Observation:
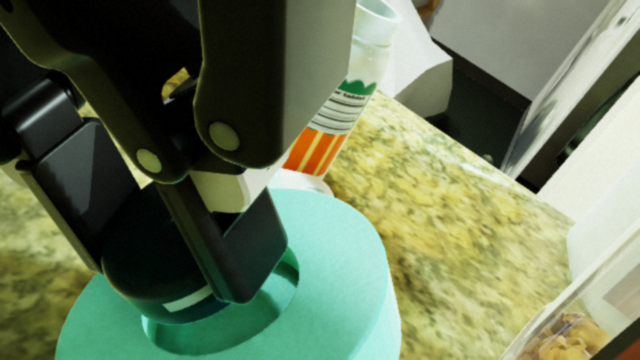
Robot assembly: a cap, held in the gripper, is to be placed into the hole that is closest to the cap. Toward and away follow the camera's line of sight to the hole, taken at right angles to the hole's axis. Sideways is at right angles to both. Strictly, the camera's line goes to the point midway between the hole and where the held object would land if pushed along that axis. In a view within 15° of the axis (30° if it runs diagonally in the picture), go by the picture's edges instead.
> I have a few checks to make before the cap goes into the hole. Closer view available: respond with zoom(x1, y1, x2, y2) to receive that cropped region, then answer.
zoom(70, 70, 360, 360)
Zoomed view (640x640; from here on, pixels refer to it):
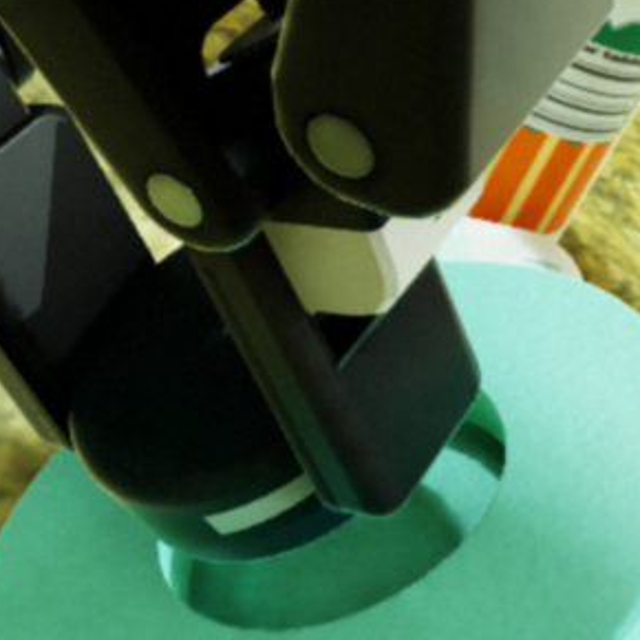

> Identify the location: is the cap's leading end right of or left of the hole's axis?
left

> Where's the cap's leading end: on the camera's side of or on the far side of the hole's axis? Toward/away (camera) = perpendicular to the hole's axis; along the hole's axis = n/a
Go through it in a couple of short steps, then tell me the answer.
Leading end at (288, 407), hole at (332, 480)
Gap along the axis ≈ 7.3 mm
Pushed straight in, it lands at (309, 451)
Its miss has a component of 35.9 px away from the camera
Scale that way ≈ 5.31 px/mm
Offset = 35.9 / 5.31 = 6.8 mm
Answer: far side

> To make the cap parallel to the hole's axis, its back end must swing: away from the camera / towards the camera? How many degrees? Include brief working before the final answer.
If it were straight, the cap would be seen about 54° from end-on
It's seen about 47° from end-on
Its back end leans 54 - 47 = 7° towards the camera, so its leading end points away from the camera
Answer: away, 7°
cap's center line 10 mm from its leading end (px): (246, 356)
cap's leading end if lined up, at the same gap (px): (310, 435)
